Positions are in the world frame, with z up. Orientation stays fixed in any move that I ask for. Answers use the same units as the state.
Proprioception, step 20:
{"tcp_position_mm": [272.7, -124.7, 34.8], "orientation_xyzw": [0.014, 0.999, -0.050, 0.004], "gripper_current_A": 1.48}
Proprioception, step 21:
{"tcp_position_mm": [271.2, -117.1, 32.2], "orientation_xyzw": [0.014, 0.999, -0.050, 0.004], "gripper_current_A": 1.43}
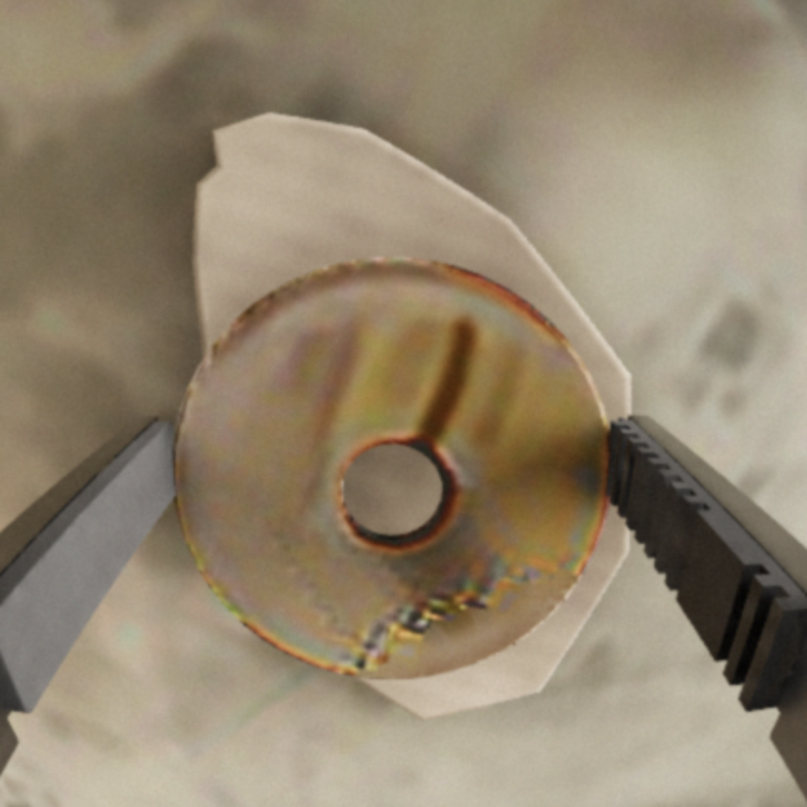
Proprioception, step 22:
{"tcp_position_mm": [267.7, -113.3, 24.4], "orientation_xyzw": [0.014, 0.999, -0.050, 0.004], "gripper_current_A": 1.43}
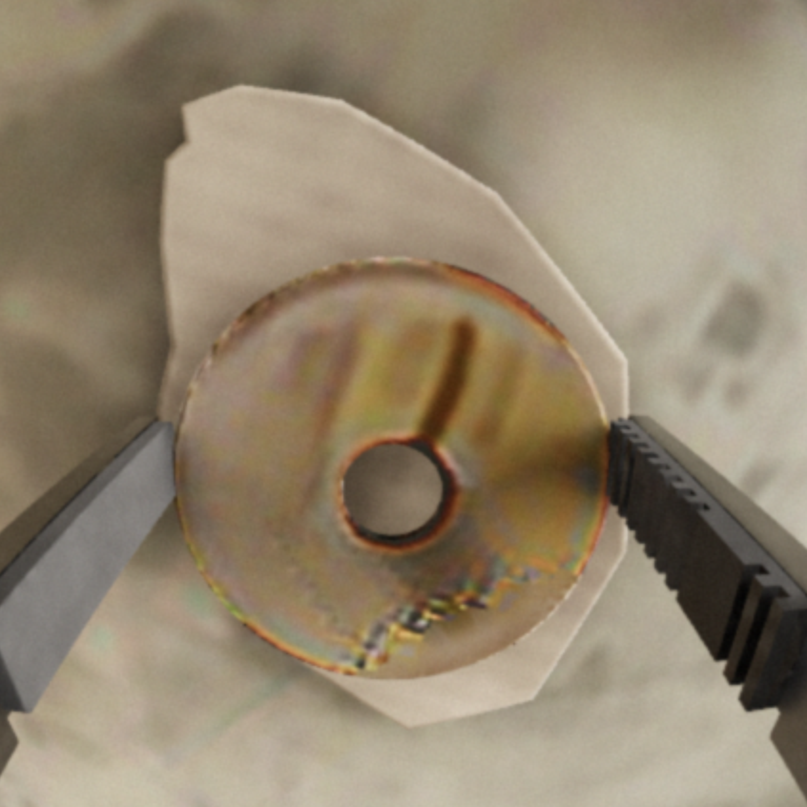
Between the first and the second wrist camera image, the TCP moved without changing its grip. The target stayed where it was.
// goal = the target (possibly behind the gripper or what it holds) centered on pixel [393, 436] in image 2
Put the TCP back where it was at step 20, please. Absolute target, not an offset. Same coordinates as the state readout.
[272.7, -124.7, 34.8]
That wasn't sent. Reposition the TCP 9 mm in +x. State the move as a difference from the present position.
[9.0, 0.0, 0.0]
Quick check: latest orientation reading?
[0.014, 0.999, -0.050, 0.004]
